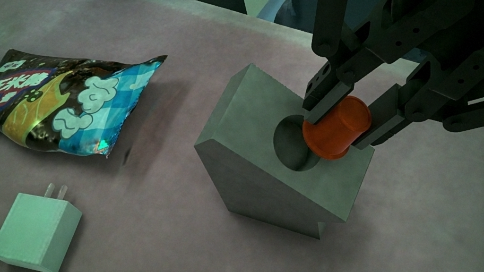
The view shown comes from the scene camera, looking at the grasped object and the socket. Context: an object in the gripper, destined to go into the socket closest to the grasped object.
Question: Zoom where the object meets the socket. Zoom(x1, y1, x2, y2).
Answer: zoom(250, 60, 410, 220)
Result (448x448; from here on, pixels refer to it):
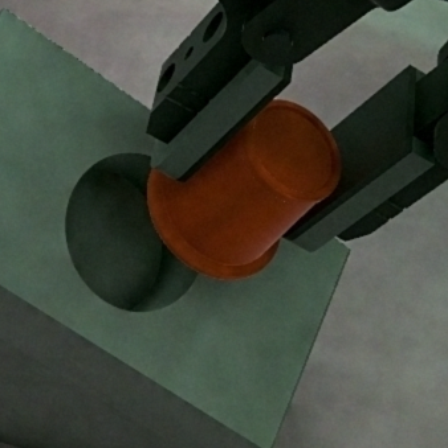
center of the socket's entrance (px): [137, 231]
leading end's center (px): [211, 211]
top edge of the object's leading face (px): [180, 145]
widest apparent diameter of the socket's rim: 161 px
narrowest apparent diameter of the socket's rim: 138 px
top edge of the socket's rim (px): [115, 154]
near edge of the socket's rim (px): [68, 250]
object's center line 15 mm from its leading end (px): [253, 180]
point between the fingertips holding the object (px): [254, 159]
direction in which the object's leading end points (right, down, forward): [-0.38, 0.41, 0.83]
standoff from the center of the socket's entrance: 5 mm
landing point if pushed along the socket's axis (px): [197, 215]
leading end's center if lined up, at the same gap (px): [150, 228]
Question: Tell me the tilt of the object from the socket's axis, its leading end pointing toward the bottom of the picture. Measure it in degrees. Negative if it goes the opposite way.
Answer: 15
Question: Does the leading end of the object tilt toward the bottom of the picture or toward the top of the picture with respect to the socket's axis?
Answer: down
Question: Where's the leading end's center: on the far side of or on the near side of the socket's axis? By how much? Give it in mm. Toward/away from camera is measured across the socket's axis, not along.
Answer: 15 mm to the far side
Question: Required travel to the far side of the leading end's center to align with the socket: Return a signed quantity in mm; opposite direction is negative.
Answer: -15
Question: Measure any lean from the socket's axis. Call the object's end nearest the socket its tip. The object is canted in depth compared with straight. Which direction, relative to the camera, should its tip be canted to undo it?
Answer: Away from the camera
